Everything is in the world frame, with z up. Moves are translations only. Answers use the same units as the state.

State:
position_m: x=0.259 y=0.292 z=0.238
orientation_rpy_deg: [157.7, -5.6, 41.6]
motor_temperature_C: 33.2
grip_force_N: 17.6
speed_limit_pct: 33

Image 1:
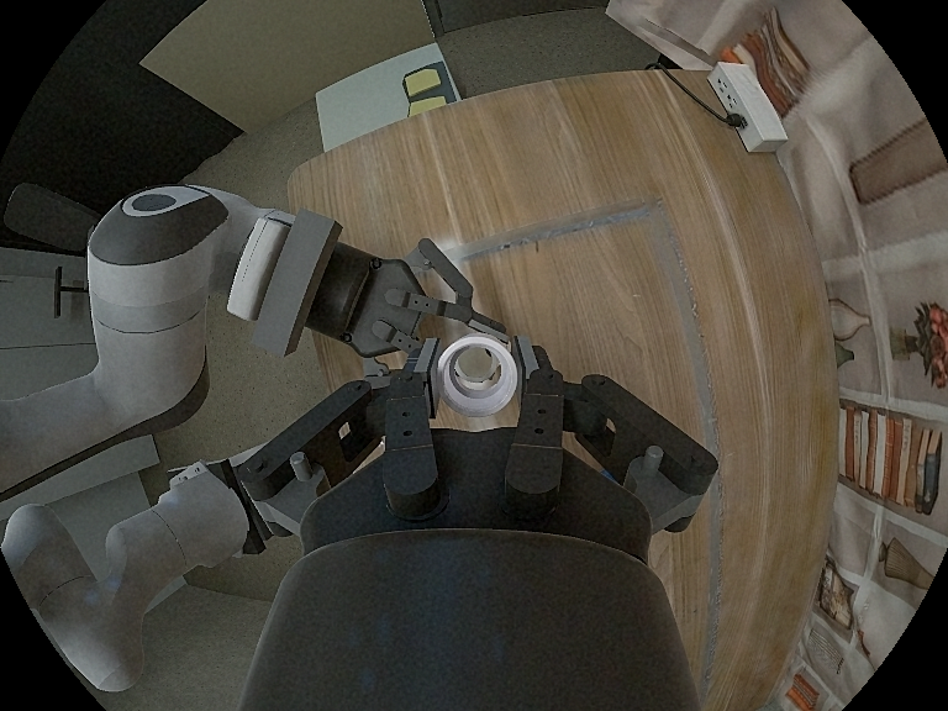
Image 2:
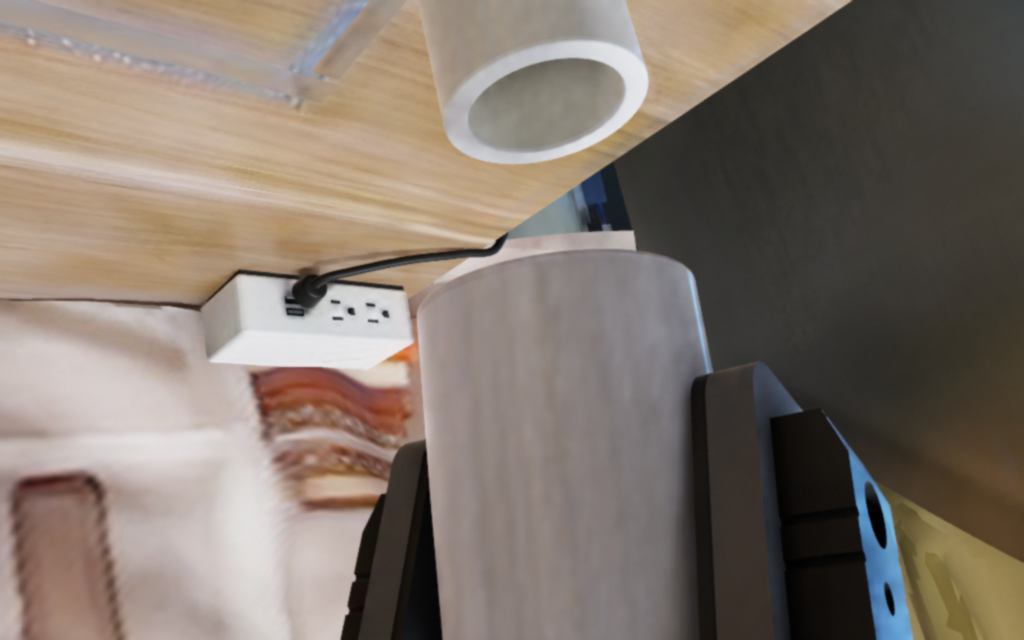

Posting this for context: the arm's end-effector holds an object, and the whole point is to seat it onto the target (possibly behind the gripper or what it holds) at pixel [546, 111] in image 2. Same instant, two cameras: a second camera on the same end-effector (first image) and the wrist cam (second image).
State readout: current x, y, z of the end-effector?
x=0.259 y=0.292 z=0.238

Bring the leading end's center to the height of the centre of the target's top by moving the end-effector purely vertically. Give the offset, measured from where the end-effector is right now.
x=0.000 y=0.000 z=-0.025
